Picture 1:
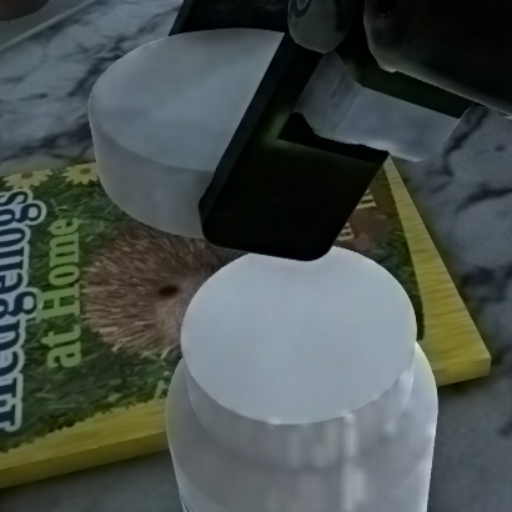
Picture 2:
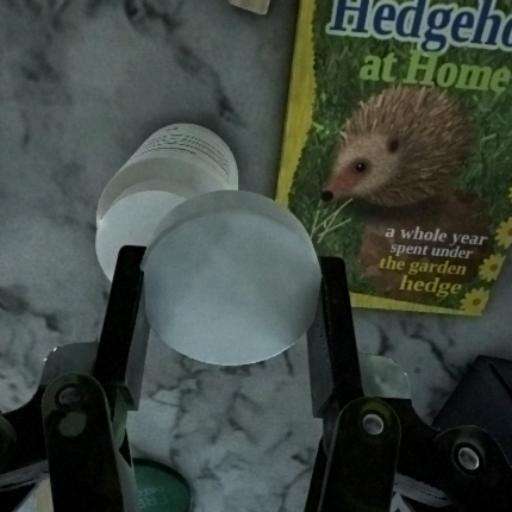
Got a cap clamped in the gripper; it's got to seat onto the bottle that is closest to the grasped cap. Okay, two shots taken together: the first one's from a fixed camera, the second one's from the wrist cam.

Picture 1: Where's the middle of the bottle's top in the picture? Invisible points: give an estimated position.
(299, 323)
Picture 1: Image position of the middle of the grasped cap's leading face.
(234, 152)
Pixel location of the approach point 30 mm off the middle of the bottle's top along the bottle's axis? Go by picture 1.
(293, 191)
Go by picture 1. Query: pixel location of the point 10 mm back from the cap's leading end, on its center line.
(232, 105)
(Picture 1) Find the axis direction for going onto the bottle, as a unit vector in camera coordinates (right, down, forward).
[-0.01, 0.80, 0.60]
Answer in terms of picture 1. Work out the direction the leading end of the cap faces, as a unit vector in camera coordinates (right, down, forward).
[-0.06, 0.81, 0.58]
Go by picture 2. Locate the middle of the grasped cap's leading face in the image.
(230, 271)
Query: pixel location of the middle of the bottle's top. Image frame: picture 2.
(159, 252)
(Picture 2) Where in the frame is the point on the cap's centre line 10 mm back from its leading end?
(230, 290)
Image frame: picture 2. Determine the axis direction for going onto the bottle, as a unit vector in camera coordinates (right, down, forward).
[-0.01, -0.48, 0.87]
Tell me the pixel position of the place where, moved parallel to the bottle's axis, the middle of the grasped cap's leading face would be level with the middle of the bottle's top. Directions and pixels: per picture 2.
(231, 240)
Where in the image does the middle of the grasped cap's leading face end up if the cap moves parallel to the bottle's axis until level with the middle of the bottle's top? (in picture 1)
(243, 242)
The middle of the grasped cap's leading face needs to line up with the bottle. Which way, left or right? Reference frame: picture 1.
right
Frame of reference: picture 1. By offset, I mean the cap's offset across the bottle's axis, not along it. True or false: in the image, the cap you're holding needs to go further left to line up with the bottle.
False
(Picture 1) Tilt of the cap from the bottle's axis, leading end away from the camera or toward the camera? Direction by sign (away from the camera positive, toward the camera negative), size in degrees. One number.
-1
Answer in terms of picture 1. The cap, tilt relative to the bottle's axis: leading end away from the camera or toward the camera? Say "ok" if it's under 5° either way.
ok
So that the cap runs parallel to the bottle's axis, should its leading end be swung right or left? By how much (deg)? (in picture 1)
right, 3°
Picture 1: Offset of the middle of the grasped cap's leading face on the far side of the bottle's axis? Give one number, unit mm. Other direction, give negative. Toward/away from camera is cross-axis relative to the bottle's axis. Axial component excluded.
+22.0
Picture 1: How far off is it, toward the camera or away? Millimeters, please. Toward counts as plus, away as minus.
-22.0 mm
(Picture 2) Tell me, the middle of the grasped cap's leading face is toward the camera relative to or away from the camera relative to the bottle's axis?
toward
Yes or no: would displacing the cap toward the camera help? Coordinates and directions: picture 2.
No
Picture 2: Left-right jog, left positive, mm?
21.9 mm
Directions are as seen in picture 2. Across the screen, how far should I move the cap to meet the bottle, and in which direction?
21.9 mm to the left
